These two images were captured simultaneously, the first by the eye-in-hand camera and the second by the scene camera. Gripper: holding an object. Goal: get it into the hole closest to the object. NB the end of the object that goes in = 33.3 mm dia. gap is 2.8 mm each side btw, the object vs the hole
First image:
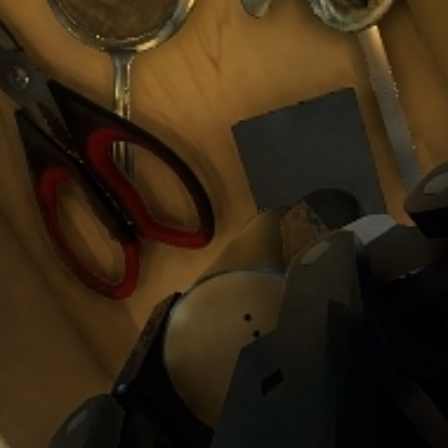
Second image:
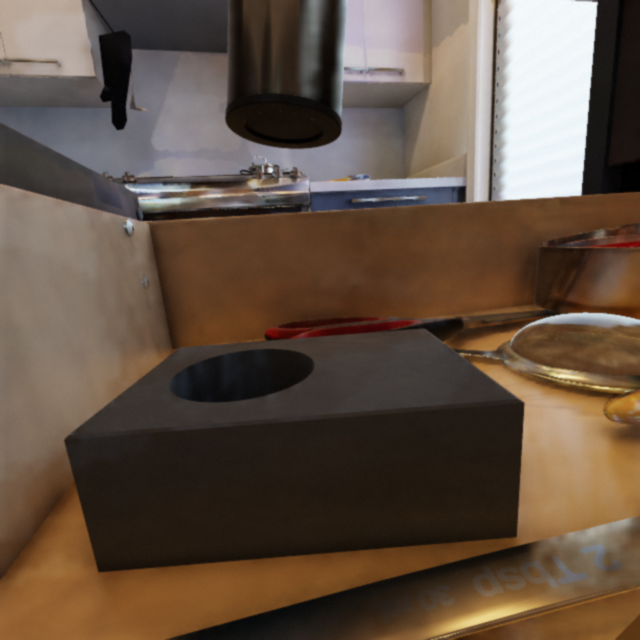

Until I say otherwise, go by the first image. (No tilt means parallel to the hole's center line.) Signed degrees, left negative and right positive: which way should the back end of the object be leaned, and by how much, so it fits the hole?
+4°

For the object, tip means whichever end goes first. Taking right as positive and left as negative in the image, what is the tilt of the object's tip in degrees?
4°

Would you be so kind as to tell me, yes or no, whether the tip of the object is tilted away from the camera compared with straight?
Yes

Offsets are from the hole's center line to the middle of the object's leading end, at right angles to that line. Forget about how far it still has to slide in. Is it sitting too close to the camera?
Yes

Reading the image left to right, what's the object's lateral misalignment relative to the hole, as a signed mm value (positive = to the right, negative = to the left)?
-19.8 mm

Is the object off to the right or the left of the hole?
It's off to the left.
